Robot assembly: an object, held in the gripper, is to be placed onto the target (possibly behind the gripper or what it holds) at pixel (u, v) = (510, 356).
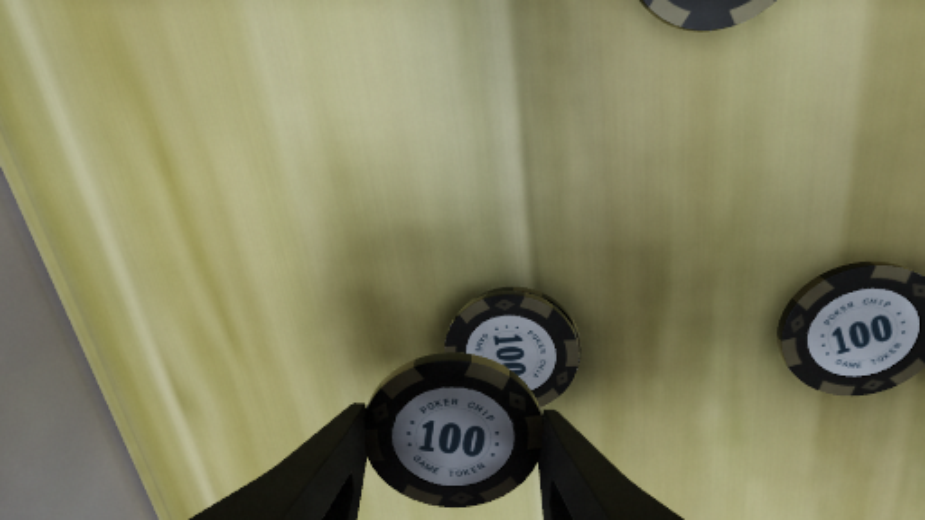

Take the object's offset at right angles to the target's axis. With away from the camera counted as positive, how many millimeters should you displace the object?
2 mm
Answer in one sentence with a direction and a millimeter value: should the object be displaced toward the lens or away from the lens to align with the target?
It should be displaced 2 mm away from the lens.
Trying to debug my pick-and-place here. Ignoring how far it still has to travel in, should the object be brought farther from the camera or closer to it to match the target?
Farther
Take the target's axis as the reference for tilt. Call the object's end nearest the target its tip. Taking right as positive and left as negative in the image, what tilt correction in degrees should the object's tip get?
7°
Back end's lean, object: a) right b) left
a
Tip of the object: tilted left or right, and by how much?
Left by 7°
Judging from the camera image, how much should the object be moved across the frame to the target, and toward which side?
12 mm toward the right
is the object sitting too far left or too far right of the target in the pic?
too far left
